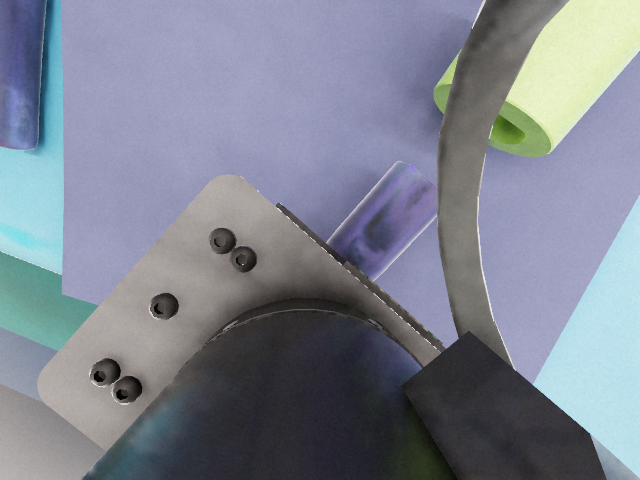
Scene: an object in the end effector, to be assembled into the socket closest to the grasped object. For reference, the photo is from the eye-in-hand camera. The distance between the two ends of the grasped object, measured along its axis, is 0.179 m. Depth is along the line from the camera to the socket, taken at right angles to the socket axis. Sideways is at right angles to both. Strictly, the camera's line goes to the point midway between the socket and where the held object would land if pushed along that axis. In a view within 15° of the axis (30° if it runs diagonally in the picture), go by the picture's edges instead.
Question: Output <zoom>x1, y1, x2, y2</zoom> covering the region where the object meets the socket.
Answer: <zoom>290, 50, 560, 320</zoom>
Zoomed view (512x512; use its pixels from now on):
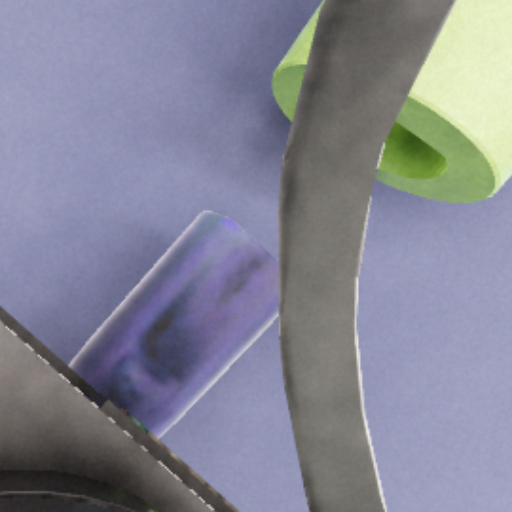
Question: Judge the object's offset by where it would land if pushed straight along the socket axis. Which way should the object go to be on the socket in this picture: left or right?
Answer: right
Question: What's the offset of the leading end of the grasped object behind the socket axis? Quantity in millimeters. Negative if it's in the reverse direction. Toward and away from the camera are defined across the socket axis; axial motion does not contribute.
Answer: 5
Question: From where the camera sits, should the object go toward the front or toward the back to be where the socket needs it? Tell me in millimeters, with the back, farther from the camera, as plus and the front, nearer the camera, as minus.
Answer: -5 mm
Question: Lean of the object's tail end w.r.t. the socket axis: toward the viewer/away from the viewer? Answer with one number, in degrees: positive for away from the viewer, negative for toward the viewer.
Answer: -7
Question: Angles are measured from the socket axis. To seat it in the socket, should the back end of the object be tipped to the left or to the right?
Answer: right
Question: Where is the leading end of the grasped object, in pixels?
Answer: (250,250)
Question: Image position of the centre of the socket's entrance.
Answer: (372,138)
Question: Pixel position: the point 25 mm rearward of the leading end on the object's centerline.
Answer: (184,322)
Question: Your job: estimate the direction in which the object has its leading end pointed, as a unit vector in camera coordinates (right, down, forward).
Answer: [0.65, -0.74, -0.19]
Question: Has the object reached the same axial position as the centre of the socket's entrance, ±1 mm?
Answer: No
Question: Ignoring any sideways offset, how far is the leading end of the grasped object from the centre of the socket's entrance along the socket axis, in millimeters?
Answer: 35 mm
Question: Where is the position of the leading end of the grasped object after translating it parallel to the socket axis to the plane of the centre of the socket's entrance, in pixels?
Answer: (341,128)
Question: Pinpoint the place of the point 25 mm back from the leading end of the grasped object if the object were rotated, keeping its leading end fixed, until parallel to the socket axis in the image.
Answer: (192,328)
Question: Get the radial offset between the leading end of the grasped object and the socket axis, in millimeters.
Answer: 8
